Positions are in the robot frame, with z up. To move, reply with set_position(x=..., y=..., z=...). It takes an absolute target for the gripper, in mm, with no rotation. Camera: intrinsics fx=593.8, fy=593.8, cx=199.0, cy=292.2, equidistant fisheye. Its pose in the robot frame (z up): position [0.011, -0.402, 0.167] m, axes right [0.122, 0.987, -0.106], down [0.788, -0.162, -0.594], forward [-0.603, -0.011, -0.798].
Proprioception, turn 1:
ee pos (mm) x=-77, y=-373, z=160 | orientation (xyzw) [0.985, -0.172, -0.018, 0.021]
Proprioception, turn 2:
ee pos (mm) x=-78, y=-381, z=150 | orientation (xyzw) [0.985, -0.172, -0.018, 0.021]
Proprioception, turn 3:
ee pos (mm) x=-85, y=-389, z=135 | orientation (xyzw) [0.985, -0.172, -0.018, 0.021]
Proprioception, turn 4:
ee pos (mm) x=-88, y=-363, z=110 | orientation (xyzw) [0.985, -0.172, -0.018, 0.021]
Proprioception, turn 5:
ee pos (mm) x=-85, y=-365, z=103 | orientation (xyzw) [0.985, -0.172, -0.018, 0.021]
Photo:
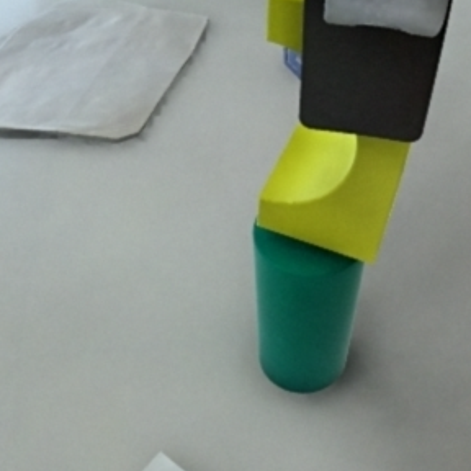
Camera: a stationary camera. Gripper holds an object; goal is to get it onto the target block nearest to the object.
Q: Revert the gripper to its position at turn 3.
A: set_position(x=-85, y=-389, z=135)

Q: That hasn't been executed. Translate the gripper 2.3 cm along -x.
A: set_position(x=-108, y=-365, z=103)
